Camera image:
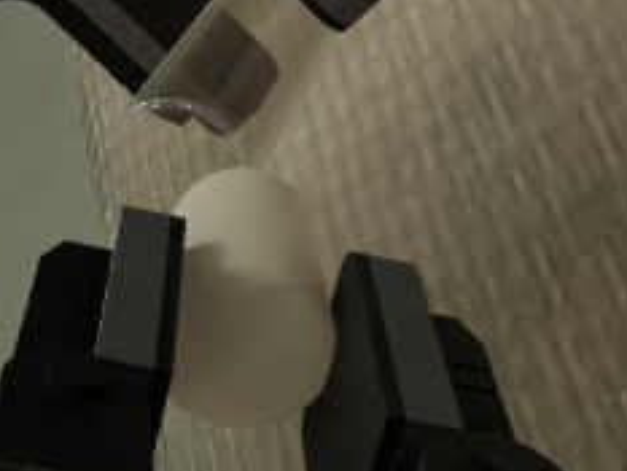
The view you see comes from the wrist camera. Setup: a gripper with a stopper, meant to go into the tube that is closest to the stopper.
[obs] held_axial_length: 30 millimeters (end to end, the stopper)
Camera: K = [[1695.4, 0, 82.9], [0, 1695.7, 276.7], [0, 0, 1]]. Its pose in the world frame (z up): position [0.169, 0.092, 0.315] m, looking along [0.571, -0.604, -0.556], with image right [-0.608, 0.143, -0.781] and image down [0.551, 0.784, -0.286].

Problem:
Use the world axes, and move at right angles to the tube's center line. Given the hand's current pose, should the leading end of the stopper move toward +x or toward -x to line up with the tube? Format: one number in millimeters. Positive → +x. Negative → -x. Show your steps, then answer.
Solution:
Move to the right ≈ -13.9 mm, along [-0.65, 0.44, -0.62]
Move toward the bottom of the picture ≈ 3.8 mm, along [0.76, 0.37, -0.53]
x: -13.9 × -0.65 + 3.8 × 0.76 = 11.9 mm
Final answer: 11.9
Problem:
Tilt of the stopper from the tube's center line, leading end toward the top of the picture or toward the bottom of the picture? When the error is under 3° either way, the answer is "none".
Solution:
Down
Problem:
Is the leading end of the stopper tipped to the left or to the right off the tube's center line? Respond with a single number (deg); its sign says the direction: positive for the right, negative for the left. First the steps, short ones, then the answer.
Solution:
Leading end at (240, 228)
30 mm back along its center line: (242, 352)
If it were straight, that would be at (164, 360)
The difference has a component of 74.9 px to the right
At about 9.59 px/mm, that's 74.9 / 9.59 = 7.8 mm
Its rear end leans asin(7.8 / 30) = 15° that way, so its leading end points to the left
Final answer: -15
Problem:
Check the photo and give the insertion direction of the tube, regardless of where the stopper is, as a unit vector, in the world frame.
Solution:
[0.00, -0.82, -0.58]
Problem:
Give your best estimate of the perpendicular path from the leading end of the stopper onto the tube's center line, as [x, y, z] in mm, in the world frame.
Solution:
[11.8, -4.7, 6.6]
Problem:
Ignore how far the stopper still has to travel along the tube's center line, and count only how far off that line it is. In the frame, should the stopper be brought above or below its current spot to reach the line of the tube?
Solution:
Below
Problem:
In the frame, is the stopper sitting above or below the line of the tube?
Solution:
Above
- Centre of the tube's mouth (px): (173, 172)
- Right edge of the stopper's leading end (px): (310, 232)
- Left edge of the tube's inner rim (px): (108, 161)
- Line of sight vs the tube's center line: 31°
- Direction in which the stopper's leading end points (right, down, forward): [0.08, -0.44, 0.89]
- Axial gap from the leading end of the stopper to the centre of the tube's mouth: 18.8 mm
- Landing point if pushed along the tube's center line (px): (279, 161)
